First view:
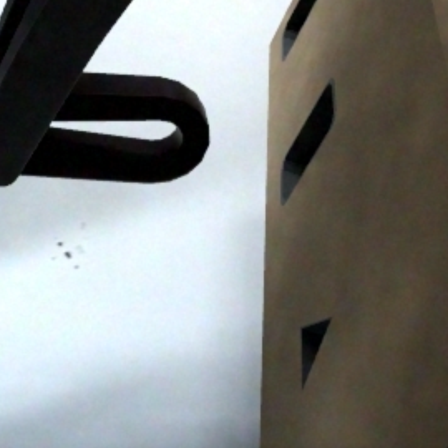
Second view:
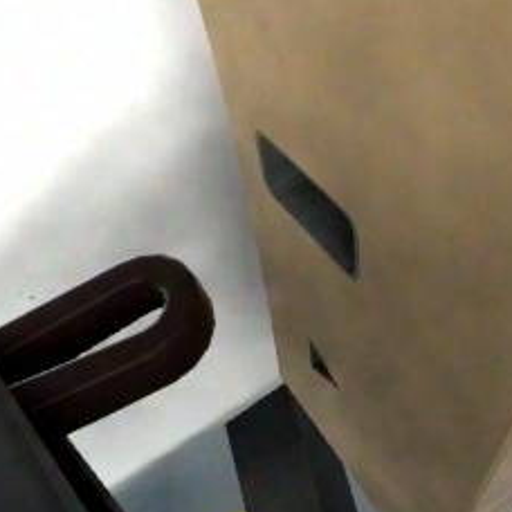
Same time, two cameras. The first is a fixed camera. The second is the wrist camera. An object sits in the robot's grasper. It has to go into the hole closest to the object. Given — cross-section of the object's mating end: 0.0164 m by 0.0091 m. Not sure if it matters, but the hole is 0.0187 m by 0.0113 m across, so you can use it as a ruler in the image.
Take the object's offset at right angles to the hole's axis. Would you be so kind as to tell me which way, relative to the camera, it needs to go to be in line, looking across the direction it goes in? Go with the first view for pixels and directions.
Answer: Away from the camera
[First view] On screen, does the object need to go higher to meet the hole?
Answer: Yes
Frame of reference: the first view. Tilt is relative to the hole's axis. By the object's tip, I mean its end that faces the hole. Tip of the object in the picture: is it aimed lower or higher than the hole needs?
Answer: higher
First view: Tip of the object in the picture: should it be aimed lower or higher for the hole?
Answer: lower
